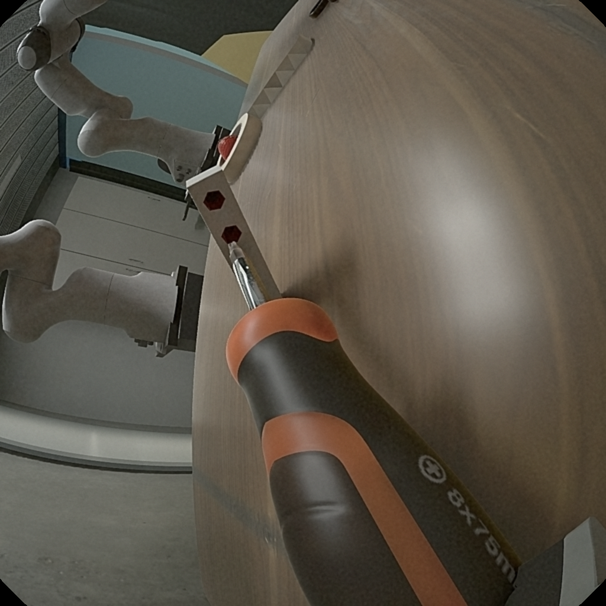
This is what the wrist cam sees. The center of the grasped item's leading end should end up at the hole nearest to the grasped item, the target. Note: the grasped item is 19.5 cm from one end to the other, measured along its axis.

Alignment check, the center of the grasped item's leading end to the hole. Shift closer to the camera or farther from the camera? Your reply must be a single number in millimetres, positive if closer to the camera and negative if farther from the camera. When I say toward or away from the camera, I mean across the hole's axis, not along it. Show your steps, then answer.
Leading end at (232, 243), hole at (231, 234)
Gap along the axis ≈ 11.3 mm
Pushed straight in, it lands at (228, 236)
Its miss has a component of 0.0 px farther from the camera
Scale that way ≈ 1.69 px/mm
Offset = 0.0 / 1.69 = 0.0 mm
Answer: 0.0
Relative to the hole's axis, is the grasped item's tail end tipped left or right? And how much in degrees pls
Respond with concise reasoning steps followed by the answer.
Leading end at (232, 243)
50 mm back along its center line: (257, 297)
If it were straight, that would be at (256, 296)
The difference has a component of 0.3 px right
At about 2.79 px/mm, that's 0.3 / 2.79 = 0.1 mm
Its tail end leans asin(0.1 / 50) = 0° that way
Answer: 0°
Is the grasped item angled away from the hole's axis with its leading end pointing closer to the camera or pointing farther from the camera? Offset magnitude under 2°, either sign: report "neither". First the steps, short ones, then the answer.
If it were straight, the grasped item would be seen about 24° from end-on
It's seen about 25° from end-on
Its tail end leans 25 - 24 = 1° farther from the camera, so its leading end points closer to the camera
Answer: neither
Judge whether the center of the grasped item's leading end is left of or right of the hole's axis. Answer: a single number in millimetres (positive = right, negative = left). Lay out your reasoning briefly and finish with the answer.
Leading end at (232, 243), hole at (231, 234)
Gap along the axis ≈ 11.3 mm
Pushed straight in, it lands at (228, 236)
Its miss has a component of 3.2 px left
Scale that way ≈ 1.85 px/mm
Offset = 3.2 / 1.85 = 1.7 mm
Answer: -1.7
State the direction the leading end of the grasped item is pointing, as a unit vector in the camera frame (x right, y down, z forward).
[-0.39, -0.56, 0.74]
